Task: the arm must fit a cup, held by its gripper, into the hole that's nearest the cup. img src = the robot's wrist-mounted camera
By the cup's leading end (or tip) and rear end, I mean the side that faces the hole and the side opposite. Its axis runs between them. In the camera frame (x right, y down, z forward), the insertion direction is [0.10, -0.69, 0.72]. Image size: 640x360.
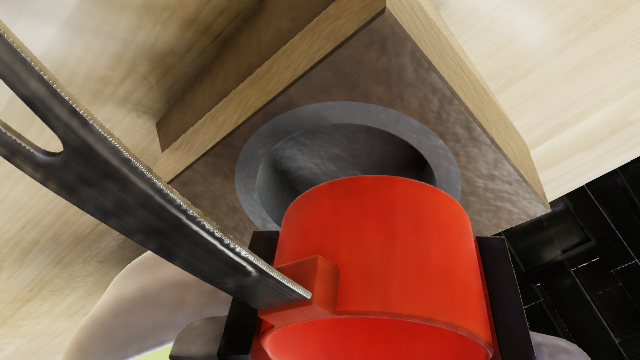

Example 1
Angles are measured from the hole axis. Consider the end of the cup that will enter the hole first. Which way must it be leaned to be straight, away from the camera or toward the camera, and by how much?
Away from the camera, 8.6°
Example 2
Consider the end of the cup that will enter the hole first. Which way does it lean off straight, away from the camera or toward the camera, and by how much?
Toward the camera, 8.6°
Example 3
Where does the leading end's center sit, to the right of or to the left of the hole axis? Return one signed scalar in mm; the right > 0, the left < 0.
8.9
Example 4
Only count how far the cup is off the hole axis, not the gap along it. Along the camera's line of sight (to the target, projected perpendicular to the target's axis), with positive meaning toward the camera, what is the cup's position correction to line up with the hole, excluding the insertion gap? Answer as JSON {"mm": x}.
{"mm": -0.7}
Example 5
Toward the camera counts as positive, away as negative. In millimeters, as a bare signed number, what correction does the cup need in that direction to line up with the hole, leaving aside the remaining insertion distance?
-0.7
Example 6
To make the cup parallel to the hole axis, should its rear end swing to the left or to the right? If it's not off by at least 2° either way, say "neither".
neither
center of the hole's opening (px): (344, 195)
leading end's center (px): (374, 225)
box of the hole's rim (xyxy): [256, 123, 437, 250]
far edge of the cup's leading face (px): (369, 266)
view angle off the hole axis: 45.8°
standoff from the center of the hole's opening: 11.8 mm
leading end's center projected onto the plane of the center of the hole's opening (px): (374, 195)
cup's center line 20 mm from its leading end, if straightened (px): (373, 288)
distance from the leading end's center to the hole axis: 8.9 mm
